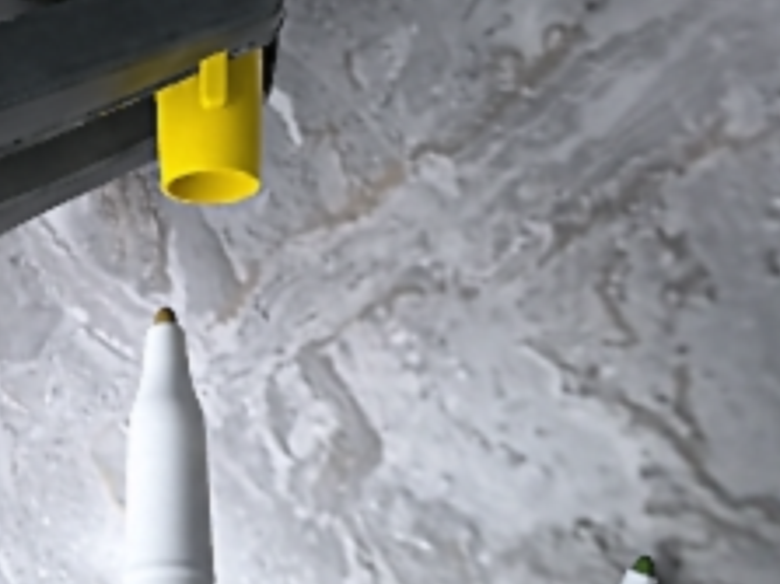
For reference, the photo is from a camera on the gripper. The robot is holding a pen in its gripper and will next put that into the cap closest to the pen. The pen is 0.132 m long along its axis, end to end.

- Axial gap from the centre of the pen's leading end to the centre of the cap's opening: 13.7 mm
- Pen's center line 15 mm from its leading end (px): (167, 437)
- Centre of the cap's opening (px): (211, 187)
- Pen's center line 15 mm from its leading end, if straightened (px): (167, 446)
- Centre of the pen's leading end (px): (165, 307)

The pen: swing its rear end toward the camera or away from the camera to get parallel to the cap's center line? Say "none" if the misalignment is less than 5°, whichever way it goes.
Away
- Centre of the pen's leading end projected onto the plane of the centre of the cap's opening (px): (164, 188)
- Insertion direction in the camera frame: [0.00, -0.97, 0.25]
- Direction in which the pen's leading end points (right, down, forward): [0.01, -0.89, 0.46]
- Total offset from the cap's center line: 5.2 mm
